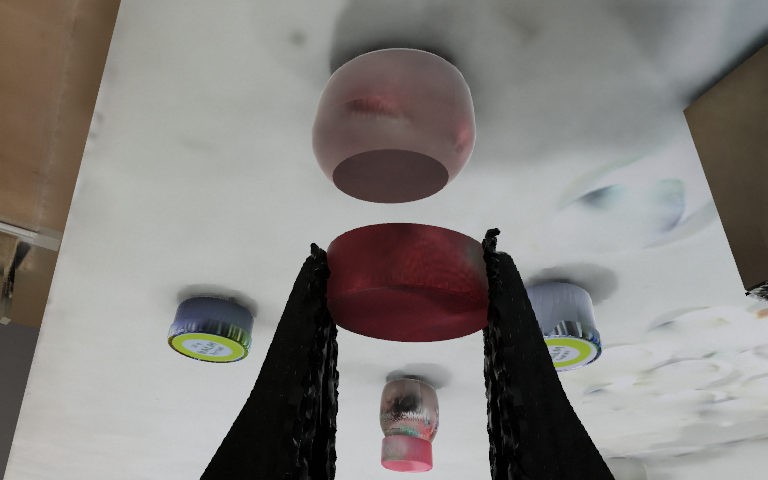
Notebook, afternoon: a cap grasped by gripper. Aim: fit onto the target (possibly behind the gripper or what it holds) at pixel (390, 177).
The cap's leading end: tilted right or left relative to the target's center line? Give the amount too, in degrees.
0°
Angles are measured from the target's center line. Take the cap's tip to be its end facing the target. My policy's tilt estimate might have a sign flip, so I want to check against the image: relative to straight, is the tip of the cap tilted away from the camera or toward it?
The tip is tilted toward the camera.
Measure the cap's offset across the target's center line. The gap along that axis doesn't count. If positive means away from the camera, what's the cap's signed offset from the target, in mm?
-2 mm
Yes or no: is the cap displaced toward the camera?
Yes
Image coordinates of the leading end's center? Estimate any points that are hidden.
[407, 258]
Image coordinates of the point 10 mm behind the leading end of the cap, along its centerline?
[406, 301]
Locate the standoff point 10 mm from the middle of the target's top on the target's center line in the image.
[388, 211]
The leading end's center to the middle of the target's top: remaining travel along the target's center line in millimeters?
24 mm
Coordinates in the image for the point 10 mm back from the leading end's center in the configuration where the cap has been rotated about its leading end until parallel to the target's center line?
[406, 300]
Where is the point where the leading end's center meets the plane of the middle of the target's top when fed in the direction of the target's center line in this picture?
[410, 171]
